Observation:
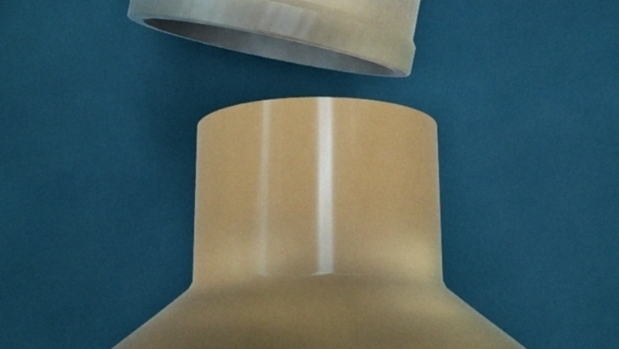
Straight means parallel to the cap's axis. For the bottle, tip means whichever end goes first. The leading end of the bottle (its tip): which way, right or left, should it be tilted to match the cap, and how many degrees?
Right, 11°
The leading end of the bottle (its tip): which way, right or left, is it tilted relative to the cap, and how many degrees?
Left, 11°
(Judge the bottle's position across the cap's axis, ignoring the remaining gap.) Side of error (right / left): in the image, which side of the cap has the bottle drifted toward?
Right
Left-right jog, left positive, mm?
9.0 mm
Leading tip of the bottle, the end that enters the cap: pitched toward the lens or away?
Away
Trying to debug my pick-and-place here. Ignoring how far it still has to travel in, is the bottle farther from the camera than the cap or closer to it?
Closer
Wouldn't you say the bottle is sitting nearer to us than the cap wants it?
Yes
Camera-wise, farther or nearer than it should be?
Nearer
